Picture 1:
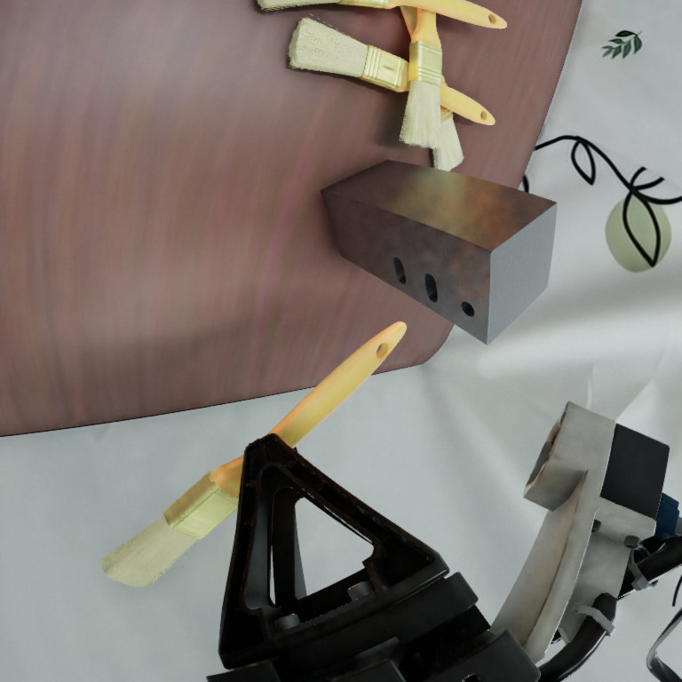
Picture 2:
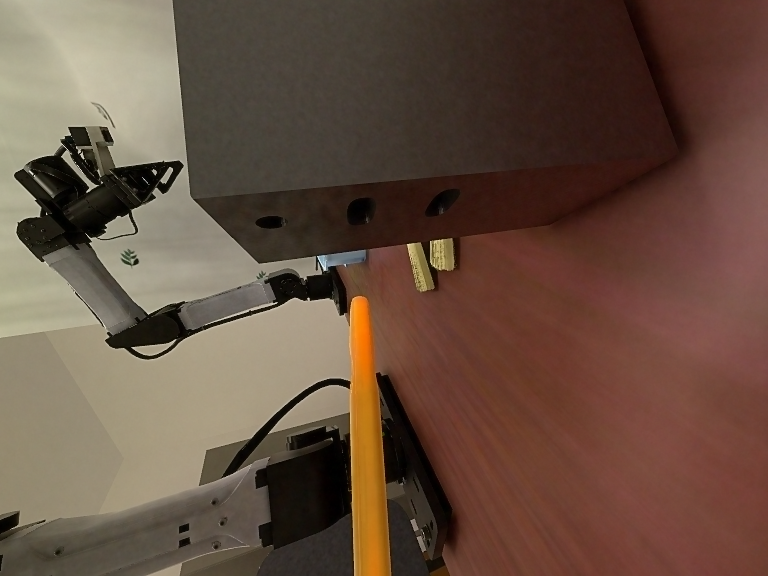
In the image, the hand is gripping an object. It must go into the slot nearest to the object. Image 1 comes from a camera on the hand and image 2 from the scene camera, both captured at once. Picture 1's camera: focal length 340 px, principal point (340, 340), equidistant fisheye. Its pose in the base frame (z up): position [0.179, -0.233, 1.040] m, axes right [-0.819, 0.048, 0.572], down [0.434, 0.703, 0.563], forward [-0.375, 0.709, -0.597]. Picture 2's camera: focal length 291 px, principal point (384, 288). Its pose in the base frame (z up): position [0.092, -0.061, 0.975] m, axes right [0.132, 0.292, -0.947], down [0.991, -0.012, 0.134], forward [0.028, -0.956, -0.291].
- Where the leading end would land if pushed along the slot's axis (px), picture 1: (439, 298)
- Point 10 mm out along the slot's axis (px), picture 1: (416, 298)
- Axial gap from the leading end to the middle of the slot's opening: 23 mm
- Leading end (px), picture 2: (359, 296)
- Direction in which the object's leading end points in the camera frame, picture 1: [0.71, -0.63, 0.30]
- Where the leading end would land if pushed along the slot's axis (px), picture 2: (343, 208)
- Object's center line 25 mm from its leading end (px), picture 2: (364, 406)

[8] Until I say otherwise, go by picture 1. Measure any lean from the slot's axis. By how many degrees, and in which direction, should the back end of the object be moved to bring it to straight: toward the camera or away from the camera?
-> 4°, away from the camera

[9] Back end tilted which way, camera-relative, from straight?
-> Toward the camera.
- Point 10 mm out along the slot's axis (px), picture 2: (367, 248)
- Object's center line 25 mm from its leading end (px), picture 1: (366, 360)
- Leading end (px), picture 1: (404, 324)
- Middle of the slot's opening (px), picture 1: (431, 288)

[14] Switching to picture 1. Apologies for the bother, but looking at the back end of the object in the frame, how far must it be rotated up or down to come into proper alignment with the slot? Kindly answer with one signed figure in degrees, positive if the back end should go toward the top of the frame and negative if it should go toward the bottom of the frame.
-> +7°
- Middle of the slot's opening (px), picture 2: (361, 212)
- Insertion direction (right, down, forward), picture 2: [-0.18, -0.97, 0.15]

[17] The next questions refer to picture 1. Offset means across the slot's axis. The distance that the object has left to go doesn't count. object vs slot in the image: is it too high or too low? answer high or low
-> low

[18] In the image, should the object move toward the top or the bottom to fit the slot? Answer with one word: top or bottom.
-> top
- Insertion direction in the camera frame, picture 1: [0.80, -0.56, 0.24]
